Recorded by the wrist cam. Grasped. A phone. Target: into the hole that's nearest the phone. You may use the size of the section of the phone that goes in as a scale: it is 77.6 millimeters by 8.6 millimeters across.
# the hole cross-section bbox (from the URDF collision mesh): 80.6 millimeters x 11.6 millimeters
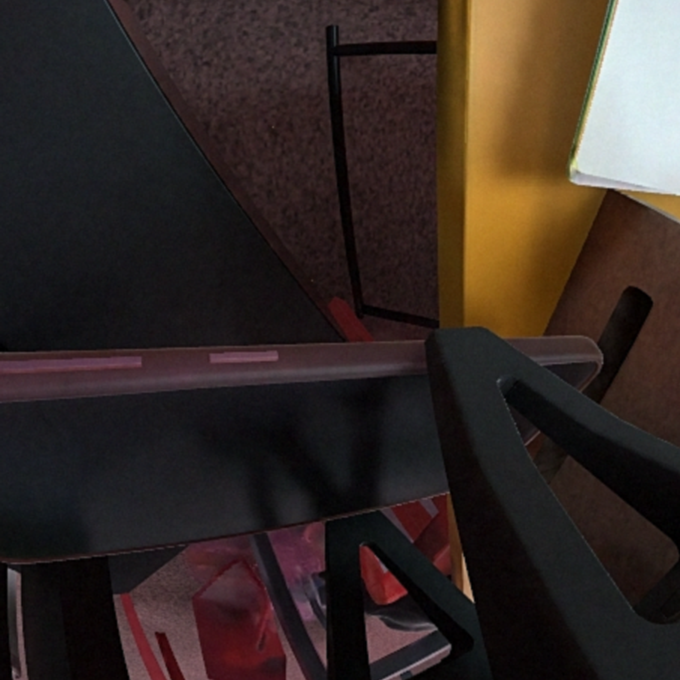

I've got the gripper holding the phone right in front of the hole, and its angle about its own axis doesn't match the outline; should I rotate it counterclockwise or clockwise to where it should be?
Rotate it 15° counterclockwise.

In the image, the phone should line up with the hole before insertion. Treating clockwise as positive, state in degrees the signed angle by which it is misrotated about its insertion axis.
+15°

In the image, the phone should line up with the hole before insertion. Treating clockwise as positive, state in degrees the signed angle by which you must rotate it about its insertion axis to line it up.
-15°

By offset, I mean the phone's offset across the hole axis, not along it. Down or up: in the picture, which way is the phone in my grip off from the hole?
down

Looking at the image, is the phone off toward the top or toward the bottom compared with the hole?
It's off toward the bottom of the image.

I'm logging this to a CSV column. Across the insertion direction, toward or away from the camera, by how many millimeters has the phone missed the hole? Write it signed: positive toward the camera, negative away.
-9.7

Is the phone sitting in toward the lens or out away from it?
out

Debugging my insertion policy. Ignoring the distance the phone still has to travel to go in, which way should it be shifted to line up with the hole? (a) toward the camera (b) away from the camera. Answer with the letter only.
a
